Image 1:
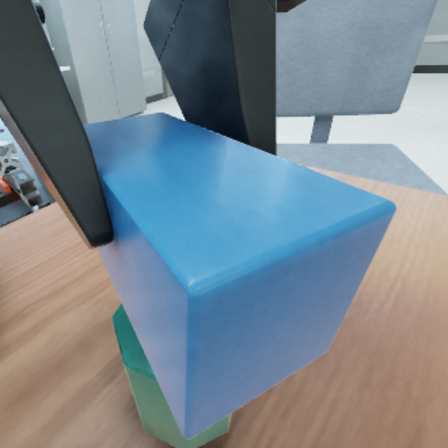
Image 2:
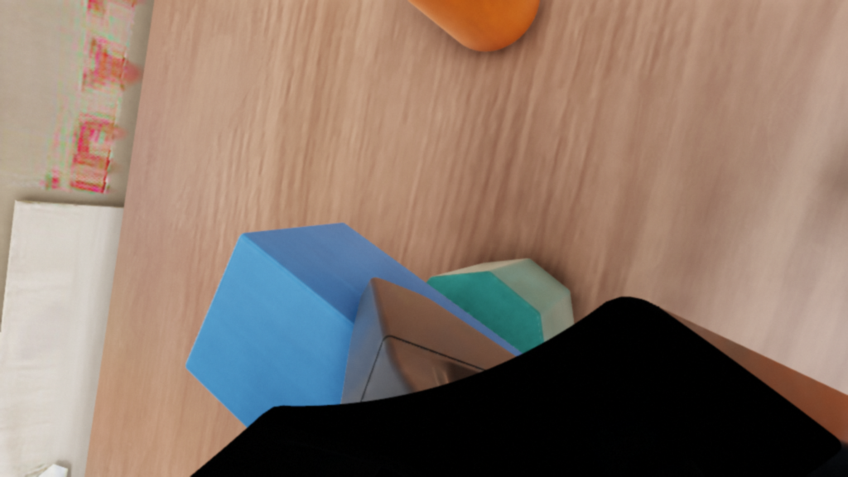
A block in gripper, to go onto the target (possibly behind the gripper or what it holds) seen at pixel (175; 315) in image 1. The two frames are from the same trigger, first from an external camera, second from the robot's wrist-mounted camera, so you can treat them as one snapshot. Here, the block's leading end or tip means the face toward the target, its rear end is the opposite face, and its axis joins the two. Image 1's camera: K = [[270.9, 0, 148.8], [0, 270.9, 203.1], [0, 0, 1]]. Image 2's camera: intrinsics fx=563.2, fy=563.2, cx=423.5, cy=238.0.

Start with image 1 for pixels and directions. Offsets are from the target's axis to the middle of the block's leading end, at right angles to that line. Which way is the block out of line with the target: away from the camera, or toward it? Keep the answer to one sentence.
It is out of line toward the camera.
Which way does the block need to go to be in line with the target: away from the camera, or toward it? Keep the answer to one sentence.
It needs to go away from the camera.
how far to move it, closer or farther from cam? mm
farther, 2.7 mm
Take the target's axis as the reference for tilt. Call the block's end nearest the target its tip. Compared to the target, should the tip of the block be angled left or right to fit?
Right.
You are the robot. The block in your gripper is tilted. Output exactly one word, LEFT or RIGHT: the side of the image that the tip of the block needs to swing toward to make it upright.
RIGHT
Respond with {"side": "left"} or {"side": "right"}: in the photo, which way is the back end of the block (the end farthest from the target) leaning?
{"side": "right"}
